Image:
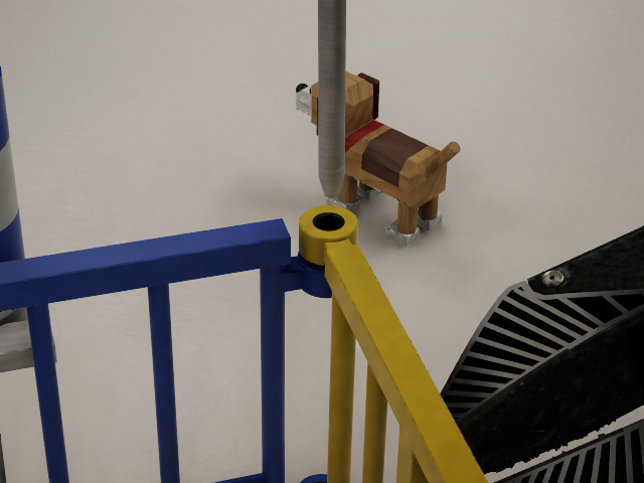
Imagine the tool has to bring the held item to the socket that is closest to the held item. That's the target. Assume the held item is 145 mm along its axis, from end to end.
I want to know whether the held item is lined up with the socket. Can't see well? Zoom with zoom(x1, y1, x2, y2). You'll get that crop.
zoom(250, 90, 470, 310)
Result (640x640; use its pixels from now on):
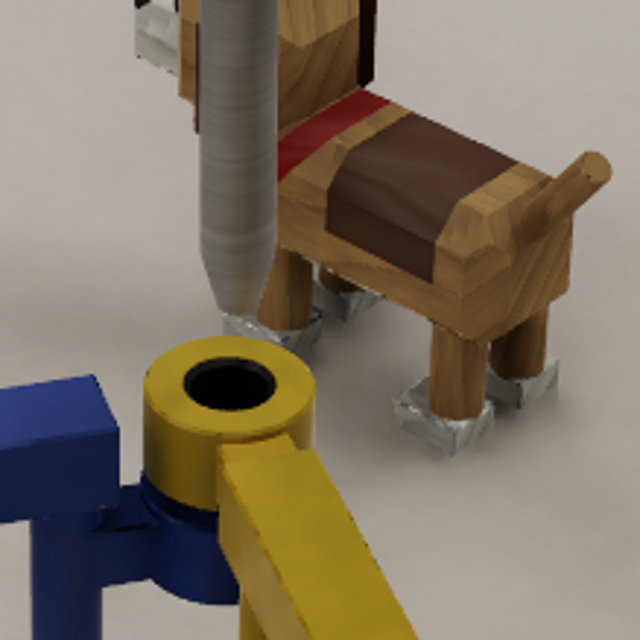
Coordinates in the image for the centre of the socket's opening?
(229, 383)
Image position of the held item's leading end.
(237, 303)
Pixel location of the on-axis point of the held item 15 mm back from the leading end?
(238, 142)
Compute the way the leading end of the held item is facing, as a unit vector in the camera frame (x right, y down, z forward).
[0.00, 0.81, 0.58]
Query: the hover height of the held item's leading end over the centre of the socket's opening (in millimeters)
9.0 mm
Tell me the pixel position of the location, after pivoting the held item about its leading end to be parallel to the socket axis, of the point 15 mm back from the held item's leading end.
(241, 143)
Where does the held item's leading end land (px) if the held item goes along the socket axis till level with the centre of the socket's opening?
(235, 395)
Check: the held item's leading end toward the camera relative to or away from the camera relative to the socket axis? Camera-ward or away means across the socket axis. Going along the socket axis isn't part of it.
Toward
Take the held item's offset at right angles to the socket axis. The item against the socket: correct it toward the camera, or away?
away
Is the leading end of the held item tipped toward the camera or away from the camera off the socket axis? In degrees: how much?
Toward, 1 deg
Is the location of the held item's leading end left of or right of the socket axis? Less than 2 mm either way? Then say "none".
none
